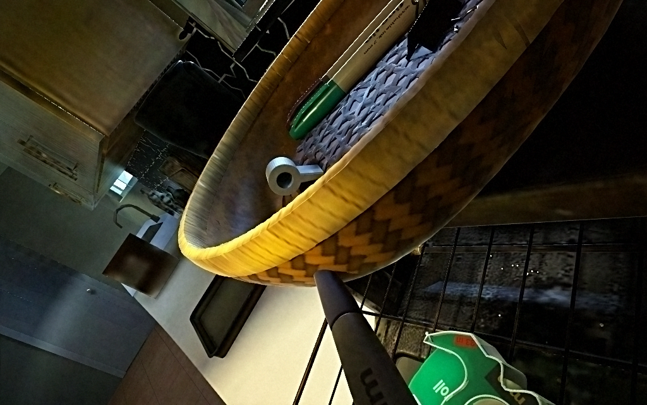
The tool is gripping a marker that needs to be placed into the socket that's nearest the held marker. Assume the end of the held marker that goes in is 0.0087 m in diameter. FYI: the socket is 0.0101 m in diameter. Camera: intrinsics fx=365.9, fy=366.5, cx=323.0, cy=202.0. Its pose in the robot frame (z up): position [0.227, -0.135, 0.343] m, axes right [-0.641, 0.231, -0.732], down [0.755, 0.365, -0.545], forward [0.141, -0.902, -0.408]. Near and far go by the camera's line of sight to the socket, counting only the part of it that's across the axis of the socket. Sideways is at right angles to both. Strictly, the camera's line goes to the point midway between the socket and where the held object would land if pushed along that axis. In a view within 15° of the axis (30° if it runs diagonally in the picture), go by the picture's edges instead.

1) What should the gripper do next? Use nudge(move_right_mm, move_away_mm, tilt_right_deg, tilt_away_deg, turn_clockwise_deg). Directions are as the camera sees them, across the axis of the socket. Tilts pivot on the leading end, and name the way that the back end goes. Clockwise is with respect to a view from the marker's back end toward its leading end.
nudge(0.5, 4.0, -1, -2, 0)

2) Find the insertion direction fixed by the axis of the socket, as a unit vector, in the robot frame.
[0.00, -1.00, 0.00]

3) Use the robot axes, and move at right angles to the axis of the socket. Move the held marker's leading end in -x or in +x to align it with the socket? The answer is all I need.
+x

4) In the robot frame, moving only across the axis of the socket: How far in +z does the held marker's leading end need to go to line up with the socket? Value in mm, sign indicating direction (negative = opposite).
-4

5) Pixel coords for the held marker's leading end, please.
(323, 272)

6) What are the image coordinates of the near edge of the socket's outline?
(281, 172)

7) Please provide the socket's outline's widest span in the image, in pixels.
17 px

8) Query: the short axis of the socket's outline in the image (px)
16 px

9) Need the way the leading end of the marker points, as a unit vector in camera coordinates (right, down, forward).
[-0.26, -0.39, 0.88]

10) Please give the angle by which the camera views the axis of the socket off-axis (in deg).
20 deg

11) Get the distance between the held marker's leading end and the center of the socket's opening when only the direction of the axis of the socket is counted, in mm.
106 mm

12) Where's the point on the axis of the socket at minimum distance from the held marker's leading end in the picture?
(329, 281)

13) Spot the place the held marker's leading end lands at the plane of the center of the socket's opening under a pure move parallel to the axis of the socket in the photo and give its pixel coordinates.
(281, 174)

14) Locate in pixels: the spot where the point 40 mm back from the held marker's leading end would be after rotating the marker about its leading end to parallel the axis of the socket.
(365, 368)
